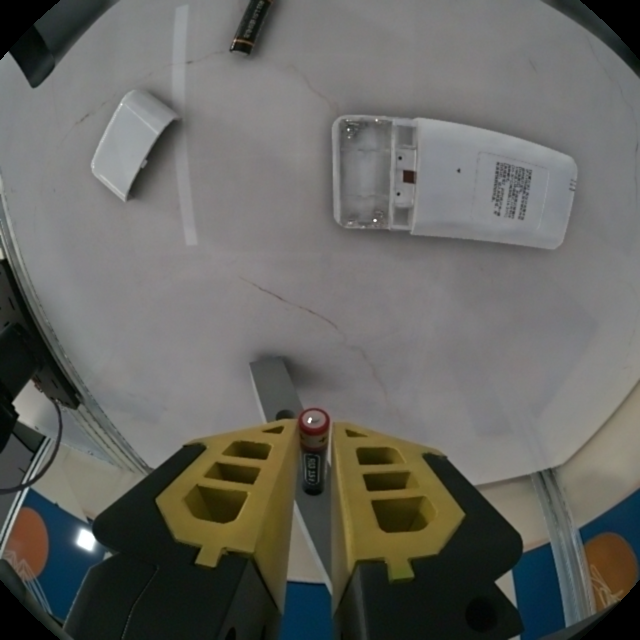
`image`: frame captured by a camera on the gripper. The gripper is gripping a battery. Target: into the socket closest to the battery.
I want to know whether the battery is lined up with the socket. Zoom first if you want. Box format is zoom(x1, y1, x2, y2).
zoom(260, 410, 360, 510)
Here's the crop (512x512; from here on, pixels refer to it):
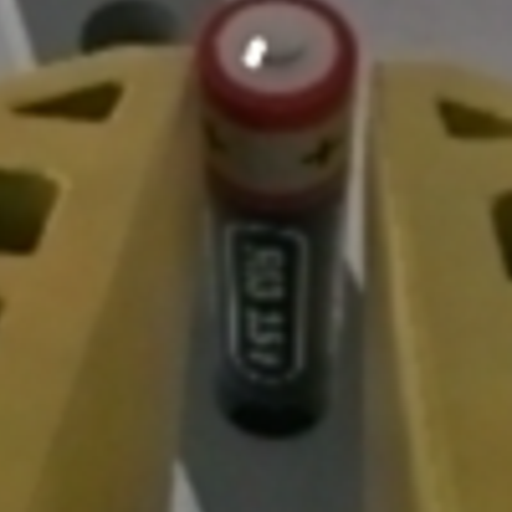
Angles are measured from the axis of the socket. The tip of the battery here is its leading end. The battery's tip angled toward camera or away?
toward
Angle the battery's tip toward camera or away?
away
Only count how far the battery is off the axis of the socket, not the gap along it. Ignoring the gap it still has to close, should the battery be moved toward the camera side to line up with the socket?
No
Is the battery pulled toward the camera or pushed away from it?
pulled
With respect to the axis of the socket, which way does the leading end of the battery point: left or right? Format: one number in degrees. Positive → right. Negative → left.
1
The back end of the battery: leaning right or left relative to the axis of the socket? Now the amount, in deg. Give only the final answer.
1° left
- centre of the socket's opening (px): [274, 384]
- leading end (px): [276, 356]
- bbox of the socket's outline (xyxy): [212, 330, 336, 440]
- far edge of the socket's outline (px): [277, 330]
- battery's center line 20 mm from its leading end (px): [276, 239]
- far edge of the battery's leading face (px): [279, 305]
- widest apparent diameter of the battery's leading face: 122 px
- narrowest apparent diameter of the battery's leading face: 103 px
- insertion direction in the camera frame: [-0.04, 0.82, 0.58]
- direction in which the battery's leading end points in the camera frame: [-0.02, 0.85, 0.52]
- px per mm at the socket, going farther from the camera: 9.8
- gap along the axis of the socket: 11 mm
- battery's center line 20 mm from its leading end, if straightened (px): [282, 255]
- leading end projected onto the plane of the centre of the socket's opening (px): [274, 399]
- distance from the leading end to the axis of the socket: 2 mm
